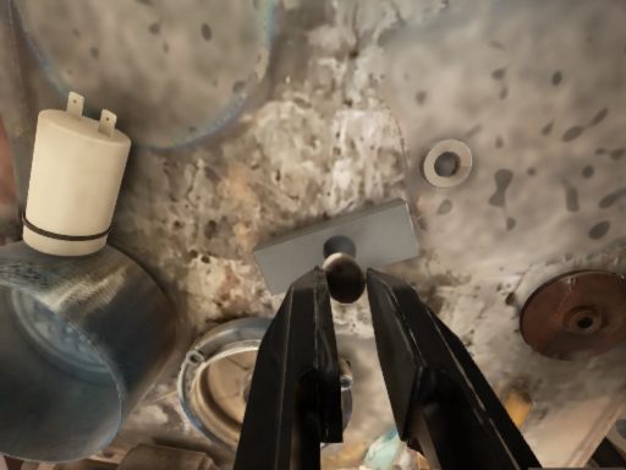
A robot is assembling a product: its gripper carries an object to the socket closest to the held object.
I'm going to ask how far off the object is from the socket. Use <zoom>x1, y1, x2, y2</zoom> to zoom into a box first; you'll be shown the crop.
<zoom>280, 190, 410, 320</zoom>
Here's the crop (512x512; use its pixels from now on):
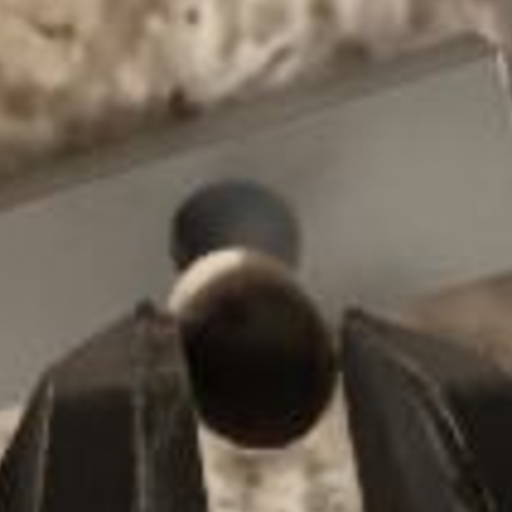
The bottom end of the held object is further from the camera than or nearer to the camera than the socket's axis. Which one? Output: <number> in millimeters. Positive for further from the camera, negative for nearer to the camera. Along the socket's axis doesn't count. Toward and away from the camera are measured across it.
0.8
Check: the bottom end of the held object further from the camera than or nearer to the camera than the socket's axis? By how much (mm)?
Further, 0.8 mm
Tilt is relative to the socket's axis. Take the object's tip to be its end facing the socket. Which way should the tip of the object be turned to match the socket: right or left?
Right
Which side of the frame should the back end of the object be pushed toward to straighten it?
Left
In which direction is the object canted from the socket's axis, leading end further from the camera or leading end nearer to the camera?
Further
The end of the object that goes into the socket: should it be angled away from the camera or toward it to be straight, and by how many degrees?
Toward the camera, 10°
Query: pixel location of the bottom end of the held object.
(240,323)
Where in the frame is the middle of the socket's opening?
(235,246)
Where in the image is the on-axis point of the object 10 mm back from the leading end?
(248,350)
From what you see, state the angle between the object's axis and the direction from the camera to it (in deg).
17°
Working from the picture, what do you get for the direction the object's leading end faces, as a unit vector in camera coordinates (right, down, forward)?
[0.02, -0.14, 0.99]
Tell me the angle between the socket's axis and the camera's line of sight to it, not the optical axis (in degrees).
22°
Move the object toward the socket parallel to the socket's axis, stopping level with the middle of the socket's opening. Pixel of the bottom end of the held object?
(237,251)
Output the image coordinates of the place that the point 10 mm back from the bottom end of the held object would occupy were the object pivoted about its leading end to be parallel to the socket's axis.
(242,367)
